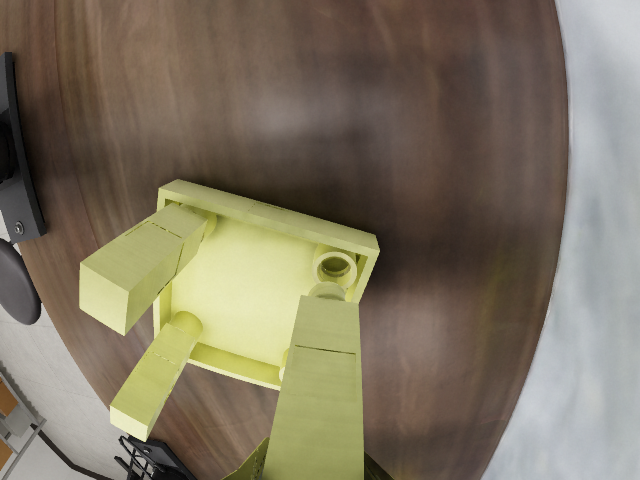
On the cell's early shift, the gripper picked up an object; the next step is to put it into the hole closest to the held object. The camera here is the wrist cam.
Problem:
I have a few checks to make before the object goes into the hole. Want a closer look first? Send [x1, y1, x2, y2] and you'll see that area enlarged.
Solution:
[210, 210, 410, 410]
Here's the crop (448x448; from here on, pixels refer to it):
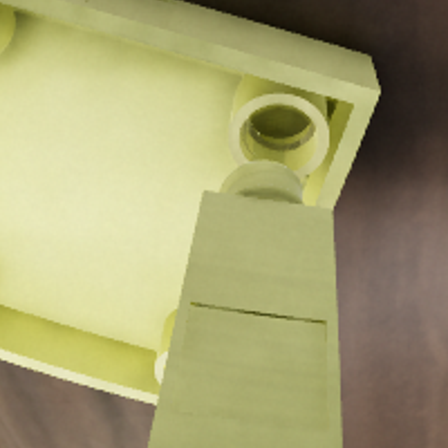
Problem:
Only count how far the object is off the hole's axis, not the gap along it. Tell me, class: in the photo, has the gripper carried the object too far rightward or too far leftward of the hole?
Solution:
It has carried it too far leftward.
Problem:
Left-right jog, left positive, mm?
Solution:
-3.4 mm
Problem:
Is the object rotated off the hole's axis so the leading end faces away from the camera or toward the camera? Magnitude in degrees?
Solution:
2° toward
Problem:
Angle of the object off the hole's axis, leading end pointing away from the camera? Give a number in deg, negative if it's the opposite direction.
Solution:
-2
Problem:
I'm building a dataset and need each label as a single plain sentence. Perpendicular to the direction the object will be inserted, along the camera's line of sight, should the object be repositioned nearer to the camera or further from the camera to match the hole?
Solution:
It should be repositioned further from the camera.
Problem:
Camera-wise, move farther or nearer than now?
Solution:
Farther
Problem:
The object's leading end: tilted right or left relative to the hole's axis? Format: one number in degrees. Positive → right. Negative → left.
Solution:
1
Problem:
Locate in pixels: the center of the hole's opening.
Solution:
(278, 139)
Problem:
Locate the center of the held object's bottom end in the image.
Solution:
(264, 190)
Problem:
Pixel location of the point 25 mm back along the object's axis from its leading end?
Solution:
(259, 248)
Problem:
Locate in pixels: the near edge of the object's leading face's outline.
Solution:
(265, 157)
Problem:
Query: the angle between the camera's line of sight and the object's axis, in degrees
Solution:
34
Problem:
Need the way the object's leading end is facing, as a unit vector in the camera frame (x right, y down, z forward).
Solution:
[0.07, -0.41, 0.91]
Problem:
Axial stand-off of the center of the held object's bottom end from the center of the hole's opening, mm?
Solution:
35.2 mm
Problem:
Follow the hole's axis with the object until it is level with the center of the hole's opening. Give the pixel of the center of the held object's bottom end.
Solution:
(268, 129)
